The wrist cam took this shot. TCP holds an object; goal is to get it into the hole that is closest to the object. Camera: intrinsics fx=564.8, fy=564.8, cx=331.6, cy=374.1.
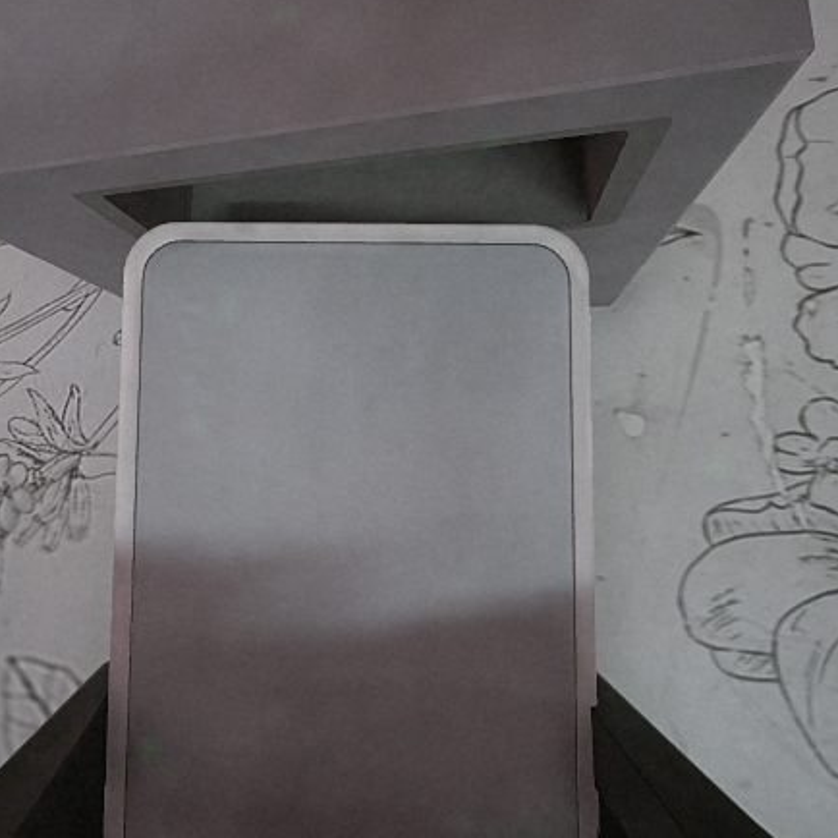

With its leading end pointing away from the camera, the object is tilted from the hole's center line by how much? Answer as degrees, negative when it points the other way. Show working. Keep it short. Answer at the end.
If it were straight, the object would be seen about 67° from end-on
It's seen about 73° from end-on
Its back end leans 73 - 67 = 6° farther from the camera, so its leading end points closer to the camera
Final answer: -6

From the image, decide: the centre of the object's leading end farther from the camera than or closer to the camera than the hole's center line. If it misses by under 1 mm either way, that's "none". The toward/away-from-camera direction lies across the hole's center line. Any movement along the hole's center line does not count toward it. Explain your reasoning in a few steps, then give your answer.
Leading end at (353, 244), hole at (355, 210)
Gap along the axis ≈ 3.1 mm
Pushed straight in, it lands at (353, 226)
Its miss has a component of 15.5 px farther from the camera
Scale that way ≈ 2.76 px/mm
Offset = 15.5 / 2.76 = 5.6 mm
Final answer: farther

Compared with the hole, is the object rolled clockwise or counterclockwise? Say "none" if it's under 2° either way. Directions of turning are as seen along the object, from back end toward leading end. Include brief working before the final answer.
Across its leading end, its midline runs from (168, 242) to (540, 246)
Matched to the hole, that would run from (186, 255) to (551, 231)
So it's rolled about 14° clockwise
Final answer: clockwise

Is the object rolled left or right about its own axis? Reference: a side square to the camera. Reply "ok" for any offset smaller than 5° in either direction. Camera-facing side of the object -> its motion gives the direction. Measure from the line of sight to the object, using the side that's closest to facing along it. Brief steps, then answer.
Across its leading end, its midline runs from (168, 242) to (540, 246)
Square to the camera, that would run from (170, 244) to (541, 244)
So it's rolled about 1° right
Final answer: ok

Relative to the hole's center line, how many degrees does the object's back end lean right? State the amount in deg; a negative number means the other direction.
0

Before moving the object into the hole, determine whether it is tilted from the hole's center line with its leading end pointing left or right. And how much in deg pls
0°
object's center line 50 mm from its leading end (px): (350, 557)
